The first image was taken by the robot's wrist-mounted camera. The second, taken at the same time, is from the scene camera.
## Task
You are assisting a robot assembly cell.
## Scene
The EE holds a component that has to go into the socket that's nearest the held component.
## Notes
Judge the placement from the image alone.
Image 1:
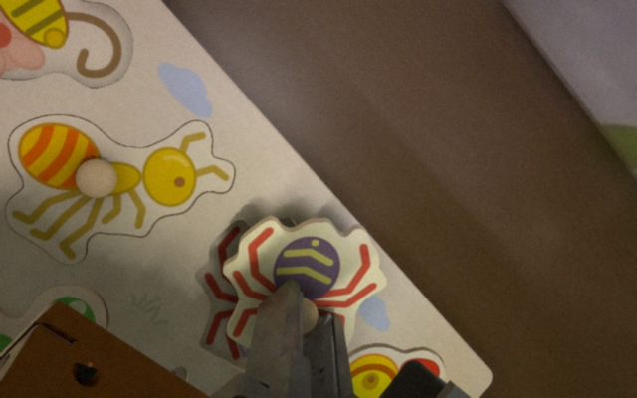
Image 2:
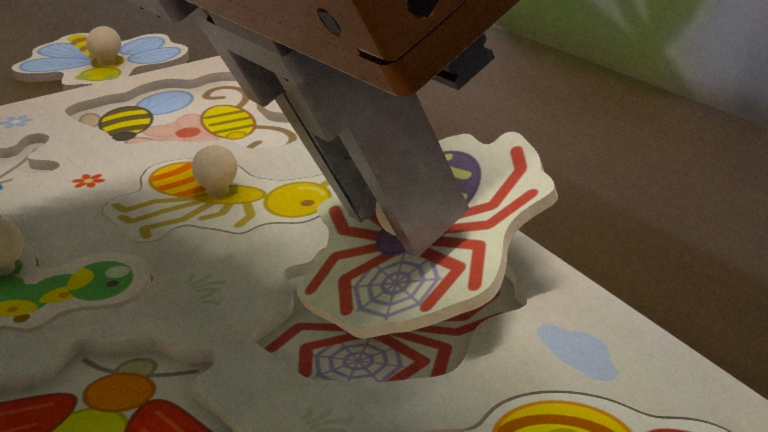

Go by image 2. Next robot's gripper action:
Tilt the component's tail end 17° to the right and 12° away from the viewer, pivoting on its leading end. Move the component 9 mm to the left and 5 mm toward the viewer. Then push it straight in.
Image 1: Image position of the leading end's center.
(302, 288)
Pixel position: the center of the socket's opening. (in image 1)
(271, 294)
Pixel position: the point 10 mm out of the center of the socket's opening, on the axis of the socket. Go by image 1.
(278, 302)
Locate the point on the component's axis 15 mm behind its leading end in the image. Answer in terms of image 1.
(305, 313)
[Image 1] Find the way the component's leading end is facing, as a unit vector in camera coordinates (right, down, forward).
[-0.08, -0.43, 0.90]
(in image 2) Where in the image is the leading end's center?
(427, 230)
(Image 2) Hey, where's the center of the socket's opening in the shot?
(391, 302)
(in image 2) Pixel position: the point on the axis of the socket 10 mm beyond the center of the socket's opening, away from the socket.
(389, 265)
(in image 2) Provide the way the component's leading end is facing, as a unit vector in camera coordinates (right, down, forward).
[0.34, 0.72, 0.61]
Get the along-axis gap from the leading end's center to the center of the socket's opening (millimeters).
16 mm
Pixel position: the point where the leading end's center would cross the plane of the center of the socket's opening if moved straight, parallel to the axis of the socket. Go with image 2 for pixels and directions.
(429, 290)
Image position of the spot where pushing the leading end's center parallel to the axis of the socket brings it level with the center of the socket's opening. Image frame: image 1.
(290, 275)
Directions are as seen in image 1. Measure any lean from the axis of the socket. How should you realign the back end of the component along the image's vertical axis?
Tilt it up
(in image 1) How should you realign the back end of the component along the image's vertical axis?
Tilt it up
